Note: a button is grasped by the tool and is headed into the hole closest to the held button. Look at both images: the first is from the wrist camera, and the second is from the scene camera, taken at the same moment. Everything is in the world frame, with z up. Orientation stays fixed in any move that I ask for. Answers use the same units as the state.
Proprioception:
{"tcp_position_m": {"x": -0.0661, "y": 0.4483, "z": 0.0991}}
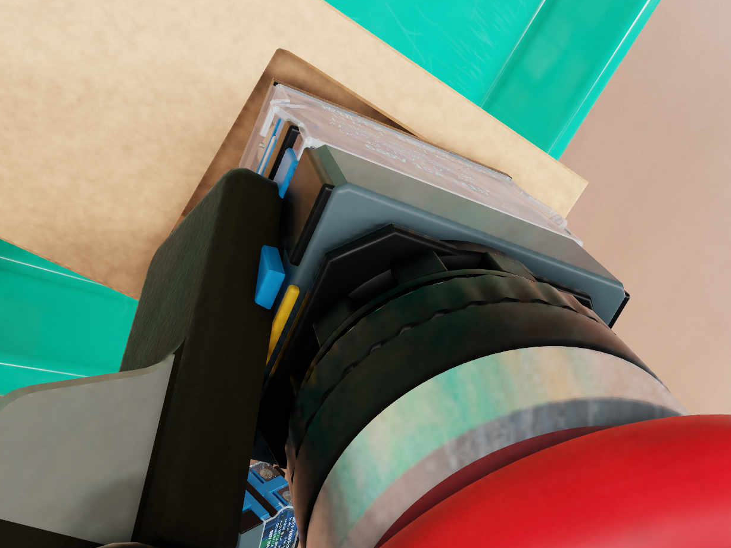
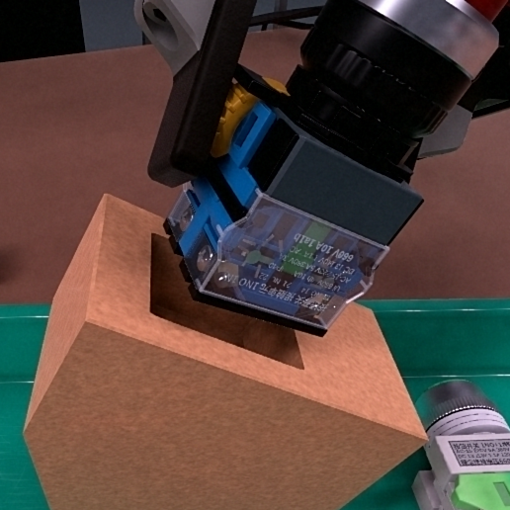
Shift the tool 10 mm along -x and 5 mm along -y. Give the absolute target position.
{"x": -0.0761, "y": 0.4433, "z": 0.0991}
